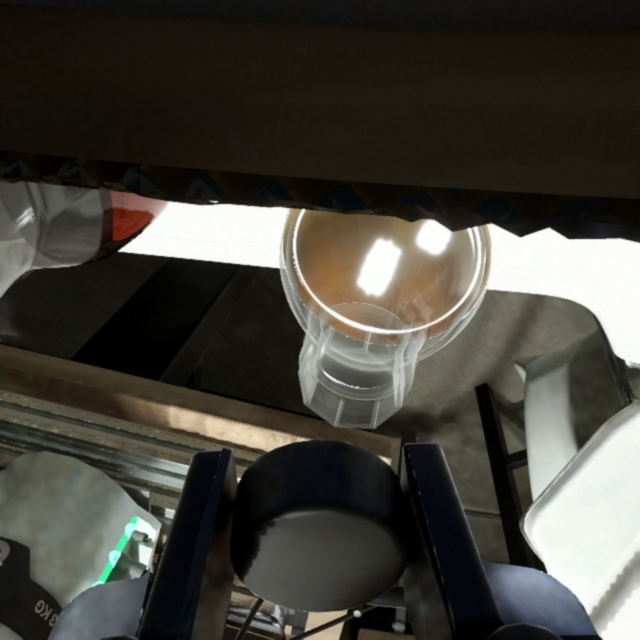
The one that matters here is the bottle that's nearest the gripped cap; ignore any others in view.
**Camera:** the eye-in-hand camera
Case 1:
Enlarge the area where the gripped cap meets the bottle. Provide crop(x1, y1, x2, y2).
crop(180, 250, 530, 600)
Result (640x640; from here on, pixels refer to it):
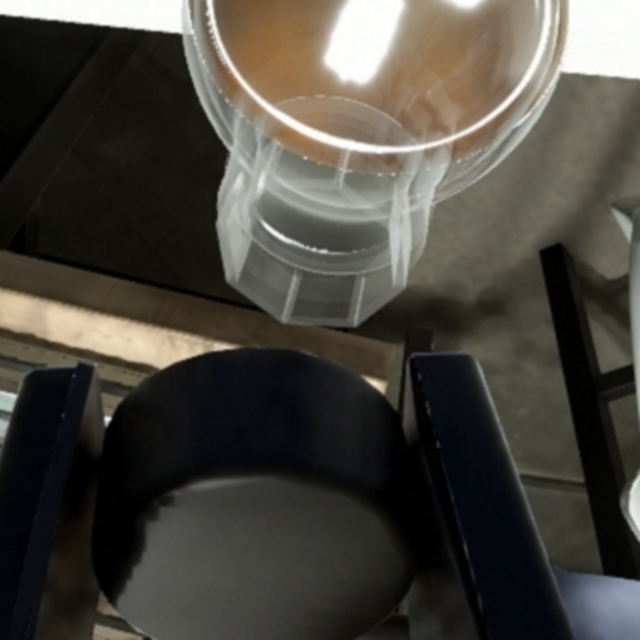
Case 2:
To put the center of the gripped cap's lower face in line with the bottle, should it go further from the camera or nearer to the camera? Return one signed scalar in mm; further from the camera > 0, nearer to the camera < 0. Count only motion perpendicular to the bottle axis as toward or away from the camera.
0.3
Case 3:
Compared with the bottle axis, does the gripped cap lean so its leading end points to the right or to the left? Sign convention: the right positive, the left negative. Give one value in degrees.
-11.4
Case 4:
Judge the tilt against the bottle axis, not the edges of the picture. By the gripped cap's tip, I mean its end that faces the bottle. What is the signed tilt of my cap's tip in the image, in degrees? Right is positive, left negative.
-11.4°
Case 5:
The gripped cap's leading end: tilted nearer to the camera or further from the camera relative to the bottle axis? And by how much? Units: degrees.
Further, 2.0°
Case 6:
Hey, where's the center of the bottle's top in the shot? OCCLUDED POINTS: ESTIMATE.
(309, 256)
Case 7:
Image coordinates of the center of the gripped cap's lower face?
(255, 455)
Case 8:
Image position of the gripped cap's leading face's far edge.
(232, 549)
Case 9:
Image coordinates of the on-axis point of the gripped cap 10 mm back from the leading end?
(255, 544)
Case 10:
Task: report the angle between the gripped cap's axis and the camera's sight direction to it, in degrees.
50.1°
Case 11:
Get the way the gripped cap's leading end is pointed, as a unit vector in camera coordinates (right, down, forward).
[0.00, -0.54, 0.84]
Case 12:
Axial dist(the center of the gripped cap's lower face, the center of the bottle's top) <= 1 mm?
No
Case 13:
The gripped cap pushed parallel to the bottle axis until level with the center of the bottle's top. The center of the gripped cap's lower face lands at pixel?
(306, 253)
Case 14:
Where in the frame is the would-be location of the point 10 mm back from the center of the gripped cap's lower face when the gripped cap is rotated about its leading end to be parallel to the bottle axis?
(233, 542)
